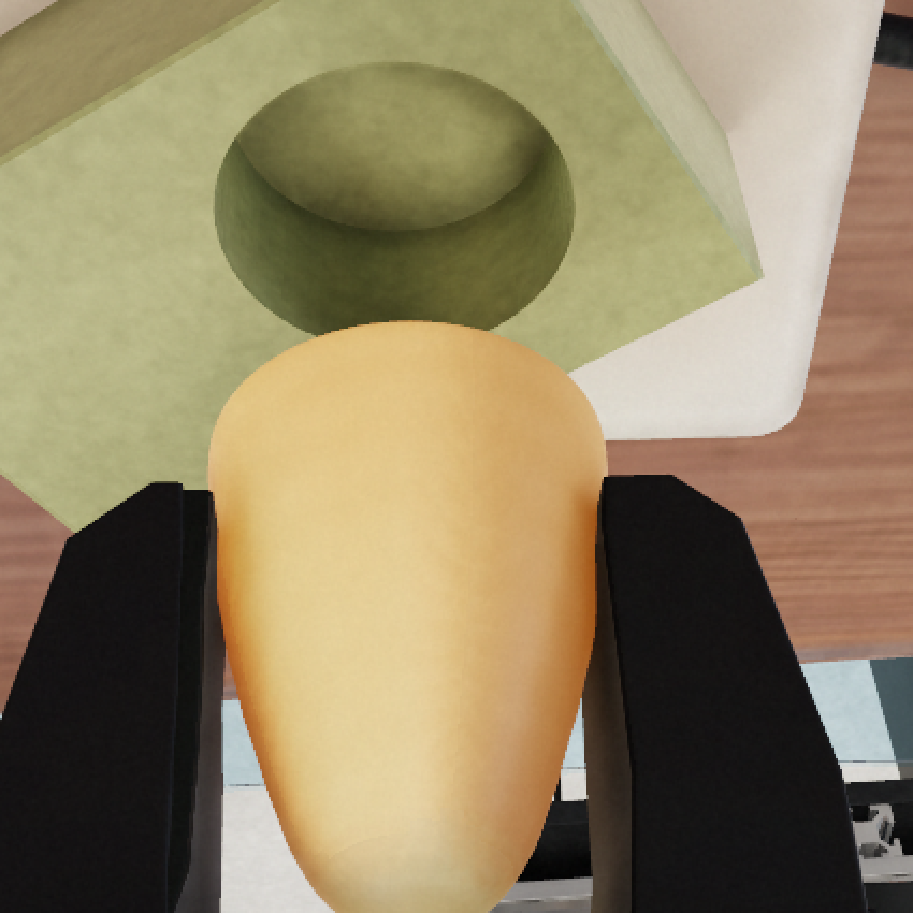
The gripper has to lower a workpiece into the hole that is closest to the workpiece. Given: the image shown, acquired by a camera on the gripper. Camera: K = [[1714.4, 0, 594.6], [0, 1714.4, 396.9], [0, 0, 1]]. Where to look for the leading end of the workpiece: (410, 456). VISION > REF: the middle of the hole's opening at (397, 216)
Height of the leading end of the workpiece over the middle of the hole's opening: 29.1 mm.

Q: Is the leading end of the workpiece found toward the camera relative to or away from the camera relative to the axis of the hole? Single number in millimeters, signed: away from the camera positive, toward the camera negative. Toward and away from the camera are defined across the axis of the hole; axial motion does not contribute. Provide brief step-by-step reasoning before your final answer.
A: Leading end at (410, 456), hole at (397, 216)
Gap along the axis ≈ 29.1 mm
Pushed straight in, it lands at (404, 250)
Its miss has a component of 34.3 px away from the camera
Scale that way ≈ 7.94 px/mm
Offset = 34.3 / 7.94 = 4.3 mm
So: 4.3

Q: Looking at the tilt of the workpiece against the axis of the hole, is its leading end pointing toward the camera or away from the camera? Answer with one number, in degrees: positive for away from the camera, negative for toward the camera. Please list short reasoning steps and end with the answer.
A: Leading end at (410, 456)
30 mm back along its center line: (415, 750)
If it were straight, that would be at (418, 737)
The difference has a component of 13.2 px away from the camera
At about 7.74 px/mm, that's 13.2 / 7.74 = 1.7 mm
Its back end leans asin(1.7 / 30) = 3° that way, so its leading end points toward the camera
So: -3

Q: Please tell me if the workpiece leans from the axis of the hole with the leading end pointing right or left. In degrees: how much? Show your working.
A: Leading end at (410, 456)
30 mm back along its center line: (415, 750)
If it were straight, that would be at (418, 737)
The difference has a component of 3.8 px left
At about 13.21 px/mm, that's 3.8 / 13.21 = 0.3 mm
Its back end leans asin(0.3 / 30) = 1° that way, so its leading end points right
So: right, 1°

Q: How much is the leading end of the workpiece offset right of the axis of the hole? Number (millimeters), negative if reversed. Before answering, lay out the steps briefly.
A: Leading end at (410, 456), hole at (397, 216)
Gap along the axis ≈ 29.1 mm
Pushed straight in, it lands at (404, 250)
Its miss has a component of 6.5 px right
Scale that way ≈ 10.08 px/mm
Offset = 6.5 / 10.08 = 0.6 mm
So: 0.6
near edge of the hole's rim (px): (393, 61)
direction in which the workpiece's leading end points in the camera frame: [-0.09, -0.73, 0.68]
